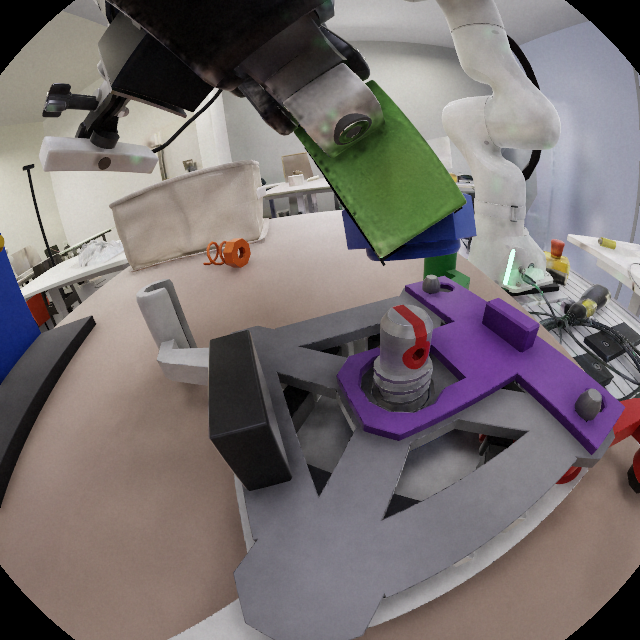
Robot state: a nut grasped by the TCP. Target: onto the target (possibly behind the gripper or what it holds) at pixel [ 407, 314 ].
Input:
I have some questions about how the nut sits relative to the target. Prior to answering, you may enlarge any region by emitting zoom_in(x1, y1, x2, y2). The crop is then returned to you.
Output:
zoom_in(320, 190, 490, 360)
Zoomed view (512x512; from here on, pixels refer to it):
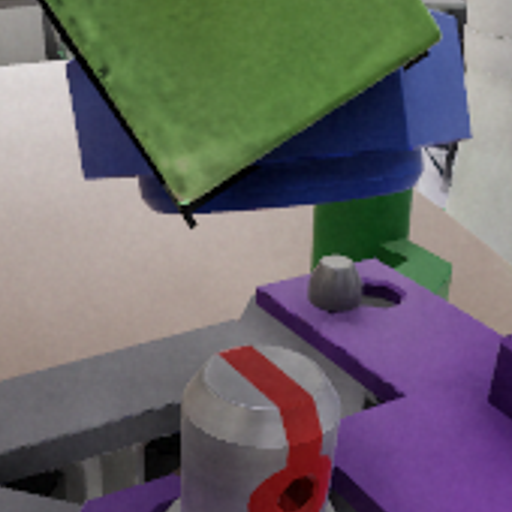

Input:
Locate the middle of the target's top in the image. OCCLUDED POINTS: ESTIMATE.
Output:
(262, 374)

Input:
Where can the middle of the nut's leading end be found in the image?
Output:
(284, 196)

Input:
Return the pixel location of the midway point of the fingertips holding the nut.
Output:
(305, 134)

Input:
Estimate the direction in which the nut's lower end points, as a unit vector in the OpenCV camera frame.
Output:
[0.17, 0.95, 0.26]

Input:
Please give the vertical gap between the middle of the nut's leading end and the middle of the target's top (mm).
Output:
15.4 mm

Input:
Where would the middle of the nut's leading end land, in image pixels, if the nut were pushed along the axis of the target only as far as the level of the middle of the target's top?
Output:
(278, 335)

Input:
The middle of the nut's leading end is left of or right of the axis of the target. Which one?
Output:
Right

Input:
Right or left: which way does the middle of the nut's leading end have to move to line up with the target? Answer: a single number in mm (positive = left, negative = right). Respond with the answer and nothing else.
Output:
1.3

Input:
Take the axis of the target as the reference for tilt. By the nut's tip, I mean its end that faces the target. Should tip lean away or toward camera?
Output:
away

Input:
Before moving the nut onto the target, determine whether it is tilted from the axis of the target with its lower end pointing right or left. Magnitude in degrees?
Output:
Right, 8.3°

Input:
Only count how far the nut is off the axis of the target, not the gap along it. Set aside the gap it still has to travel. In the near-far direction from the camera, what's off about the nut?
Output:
It's too far from the camera.

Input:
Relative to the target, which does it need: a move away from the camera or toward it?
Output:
toward
